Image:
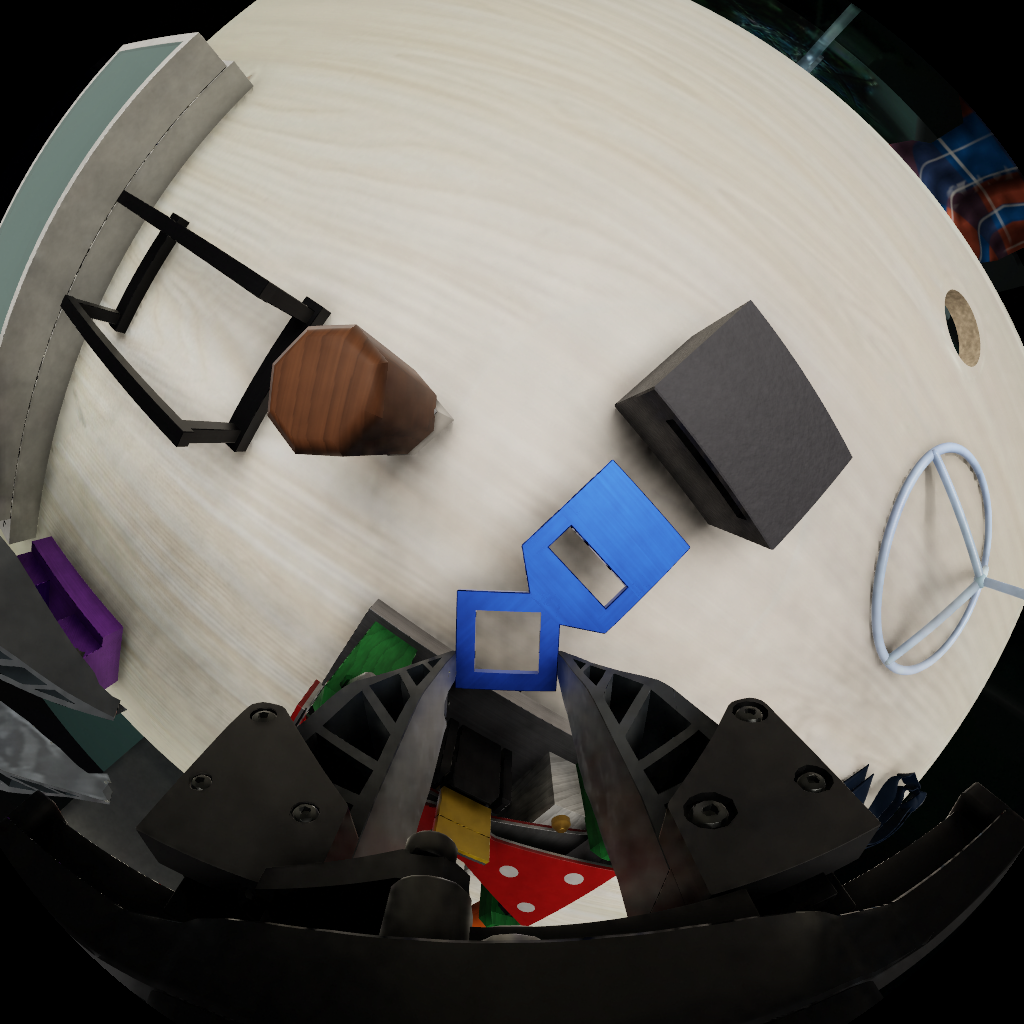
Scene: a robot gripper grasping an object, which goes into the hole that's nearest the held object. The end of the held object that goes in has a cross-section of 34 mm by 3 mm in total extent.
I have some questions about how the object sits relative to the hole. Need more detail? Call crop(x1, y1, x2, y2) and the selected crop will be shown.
crop(360, 310, 880, 830)
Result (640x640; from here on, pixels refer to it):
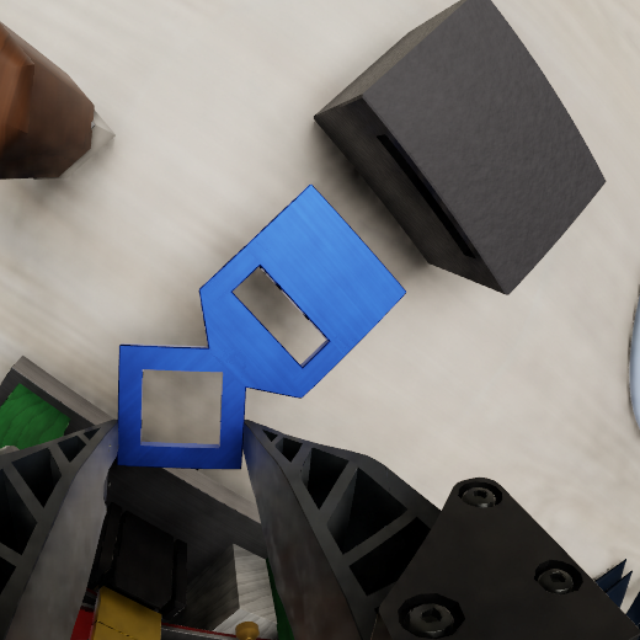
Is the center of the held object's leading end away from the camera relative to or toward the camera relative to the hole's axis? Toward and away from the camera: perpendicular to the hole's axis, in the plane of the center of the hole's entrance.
away
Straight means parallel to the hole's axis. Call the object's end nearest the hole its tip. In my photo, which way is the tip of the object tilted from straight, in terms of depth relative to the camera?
Away from the camera
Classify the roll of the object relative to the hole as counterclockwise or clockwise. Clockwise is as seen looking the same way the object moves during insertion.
counterclockwise
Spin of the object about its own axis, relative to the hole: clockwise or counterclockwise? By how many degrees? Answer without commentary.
counterclockwise, 8°
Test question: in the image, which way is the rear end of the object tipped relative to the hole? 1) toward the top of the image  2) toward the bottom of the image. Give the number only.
2
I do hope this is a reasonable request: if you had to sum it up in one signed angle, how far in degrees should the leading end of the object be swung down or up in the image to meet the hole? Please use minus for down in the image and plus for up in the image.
-3°
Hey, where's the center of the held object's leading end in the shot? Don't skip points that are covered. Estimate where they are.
(359, 238)
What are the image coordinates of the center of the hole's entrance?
(428, 198)
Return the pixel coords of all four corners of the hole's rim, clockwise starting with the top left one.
(375, 136), (385, 134), (476, 259), (464, 255)
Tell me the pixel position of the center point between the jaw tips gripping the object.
(180, 429)
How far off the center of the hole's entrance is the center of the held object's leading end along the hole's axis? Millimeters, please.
18.6 mm
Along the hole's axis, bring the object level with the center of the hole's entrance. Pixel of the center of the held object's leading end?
(415, 186)
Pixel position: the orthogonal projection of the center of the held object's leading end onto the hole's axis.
(372, 252)
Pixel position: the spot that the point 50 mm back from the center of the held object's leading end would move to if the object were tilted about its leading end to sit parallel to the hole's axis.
(197, 379)
